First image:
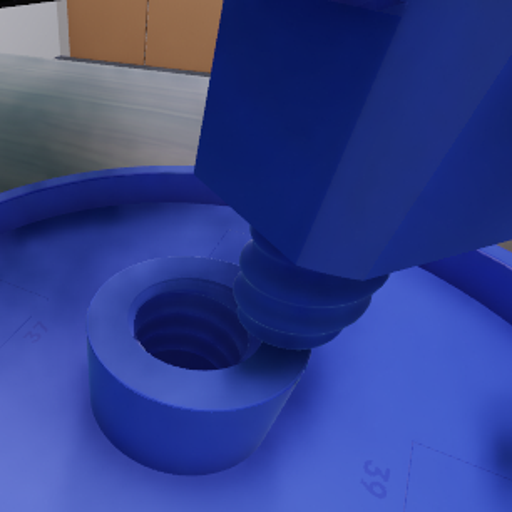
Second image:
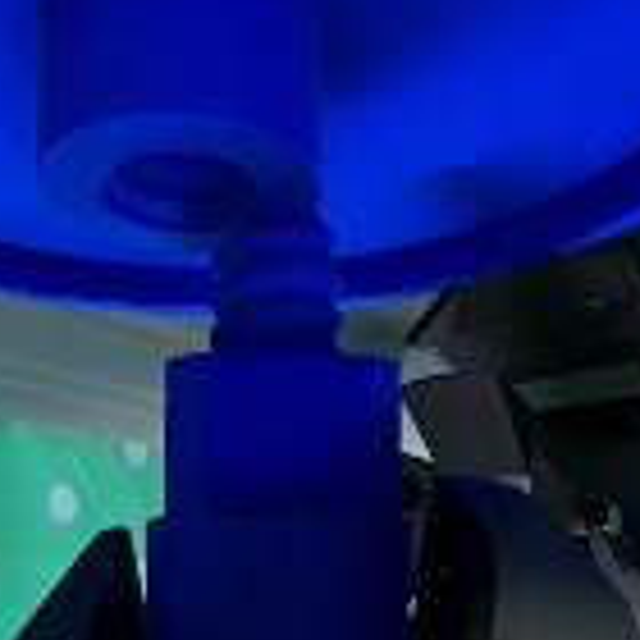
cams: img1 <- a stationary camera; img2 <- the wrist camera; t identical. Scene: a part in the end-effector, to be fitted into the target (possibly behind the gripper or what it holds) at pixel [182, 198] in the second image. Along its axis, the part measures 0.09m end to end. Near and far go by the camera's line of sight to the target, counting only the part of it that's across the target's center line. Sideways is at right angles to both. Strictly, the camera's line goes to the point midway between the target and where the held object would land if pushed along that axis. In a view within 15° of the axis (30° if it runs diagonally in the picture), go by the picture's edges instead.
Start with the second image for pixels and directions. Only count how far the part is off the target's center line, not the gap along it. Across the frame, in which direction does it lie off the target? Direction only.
right
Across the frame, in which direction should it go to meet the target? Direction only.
left
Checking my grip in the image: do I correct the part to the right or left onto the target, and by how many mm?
Left, 15 mm
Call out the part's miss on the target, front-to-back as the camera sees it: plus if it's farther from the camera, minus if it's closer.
+7 mm
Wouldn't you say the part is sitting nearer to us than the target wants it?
No
